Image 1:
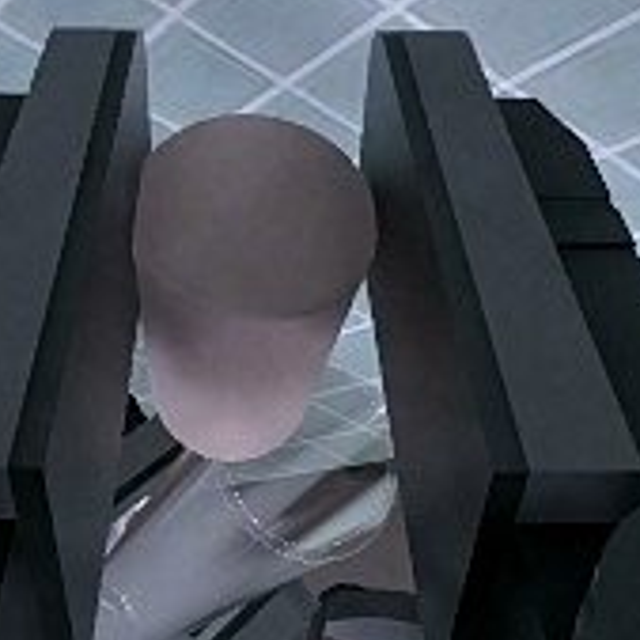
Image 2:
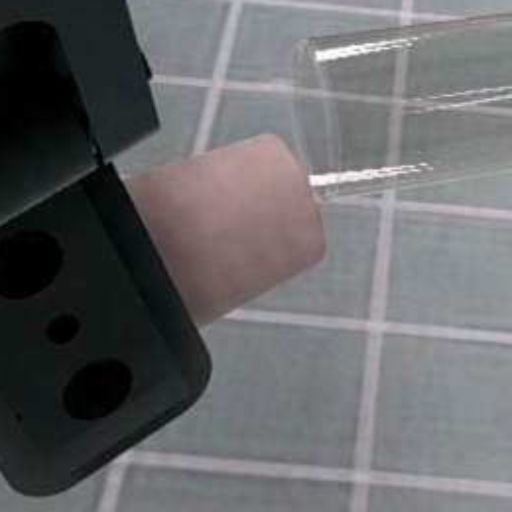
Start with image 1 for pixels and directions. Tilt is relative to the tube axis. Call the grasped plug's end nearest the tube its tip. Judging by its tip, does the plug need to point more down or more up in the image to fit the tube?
up

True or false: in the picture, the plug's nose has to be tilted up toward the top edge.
True

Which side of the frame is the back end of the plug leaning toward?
Left

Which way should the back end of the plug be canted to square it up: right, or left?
It should be canted right.

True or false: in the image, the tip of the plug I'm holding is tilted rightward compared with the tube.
True

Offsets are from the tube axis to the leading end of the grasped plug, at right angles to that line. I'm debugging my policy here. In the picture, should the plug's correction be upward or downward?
Downward

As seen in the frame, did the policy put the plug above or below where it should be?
Above

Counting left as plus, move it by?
-9 mm
